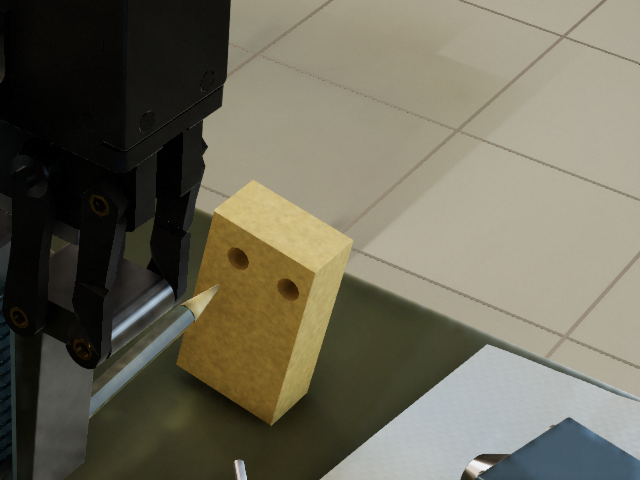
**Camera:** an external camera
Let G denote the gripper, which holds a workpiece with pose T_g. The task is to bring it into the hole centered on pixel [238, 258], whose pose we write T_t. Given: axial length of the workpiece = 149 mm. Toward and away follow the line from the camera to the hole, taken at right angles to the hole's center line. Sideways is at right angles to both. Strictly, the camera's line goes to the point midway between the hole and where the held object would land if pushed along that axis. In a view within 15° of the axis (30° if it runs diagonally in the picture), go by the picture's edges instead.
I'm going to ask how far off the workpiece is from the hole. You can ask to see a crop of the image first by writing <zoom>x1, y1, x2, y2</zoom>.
<zoom>140, 210, 300, 370</zoom>
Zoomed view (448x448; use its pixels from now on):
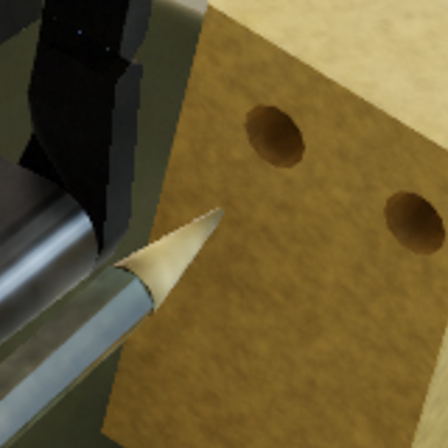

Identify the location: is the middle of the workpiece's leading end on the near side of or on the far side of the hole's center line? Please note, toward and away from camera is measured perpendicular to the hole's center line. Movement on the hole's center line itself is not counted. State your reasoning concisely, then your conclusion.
Leading end at (220,211), hole at (274,136)
Gap along the axis ≈ 19.3 mm
Pushed straight in, it lands at (320,129)
Its miss has a component of 40.5 px to the near side
Scale that way ≈ 6.27 px/mm
Offset = 40.5 / 6.27 = 6.5 mm
So: near side

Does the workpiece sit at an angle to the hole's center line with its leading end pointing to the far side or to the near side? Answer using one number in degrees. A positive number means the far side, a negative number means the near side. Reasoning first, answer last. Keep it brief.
If it were straight, the workpiece would be seen about 47° from end-on
It's seen about 53° from end-on
Its back end leans 53 - 47 = 6° to the far side, so its leading end points to the near side
So: -6

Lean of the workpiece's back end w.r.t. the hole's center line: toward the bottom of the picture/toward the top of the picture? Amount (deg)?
down, 2°
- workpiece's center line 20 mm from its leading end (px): (108,313)
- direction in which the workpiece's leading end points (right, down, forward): [0.56, -0.52, 0.64]
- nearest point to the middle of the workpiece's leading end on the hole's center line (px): (174,218)
